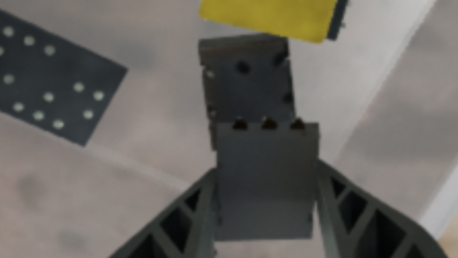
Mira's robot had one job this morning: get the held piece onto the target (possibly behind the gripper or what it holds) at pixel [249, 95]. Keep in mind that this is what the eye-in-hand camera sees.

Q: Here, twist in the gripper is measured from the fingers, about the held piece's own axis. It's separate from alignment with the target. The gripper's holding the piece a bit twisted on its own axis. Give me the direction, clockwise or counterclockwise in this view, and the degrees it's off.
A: Clockwise, 6°

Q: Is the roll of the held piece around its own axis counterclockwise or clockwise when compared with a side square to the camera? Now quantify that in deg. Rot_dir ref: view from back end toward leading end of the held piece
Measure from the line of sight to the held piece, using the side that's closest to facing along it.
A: clockwise, 4°

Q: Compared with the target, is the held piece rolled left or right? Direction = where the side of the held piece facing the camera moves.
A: right

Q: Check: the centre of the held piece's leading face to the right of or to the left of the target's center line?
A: right

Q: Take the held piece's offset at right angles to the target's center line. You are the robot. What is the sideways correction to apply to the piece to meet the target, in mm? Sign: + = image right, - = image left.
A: -3.5 mm

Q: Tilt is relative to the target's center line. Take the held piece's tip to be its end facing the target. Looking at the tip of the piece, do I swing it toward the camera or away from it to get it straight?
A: Away

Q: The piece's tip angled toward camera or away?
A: toward

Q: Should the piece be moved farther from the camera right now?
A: No

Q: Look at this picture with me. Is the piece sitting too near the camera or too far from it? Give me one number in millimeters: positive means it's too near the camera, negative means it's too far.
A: -6.7 mm

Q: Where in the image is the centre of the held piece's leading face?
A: (265, 174)

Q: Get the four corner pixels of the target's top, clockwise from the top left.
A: (196, 47), (288, 37), (299, 142), (211, 152)

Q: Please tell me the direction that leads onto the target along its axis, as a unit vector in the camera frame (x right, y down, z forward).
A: [-0.16, -0.31, 0.94]

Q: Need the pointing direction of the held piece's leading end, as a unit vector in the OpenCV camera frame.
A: [-0.16, -0.43, 0.89]

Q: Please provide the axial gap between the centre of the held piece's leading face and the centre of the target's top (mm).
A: 22.6 mm

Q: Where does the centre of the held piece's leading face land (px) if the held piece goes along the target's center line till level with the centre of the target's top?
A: (265, 122)

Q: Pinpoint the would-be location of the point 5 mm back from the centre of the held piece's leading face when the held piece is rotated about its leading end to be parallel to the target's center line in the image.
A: (266, 188)
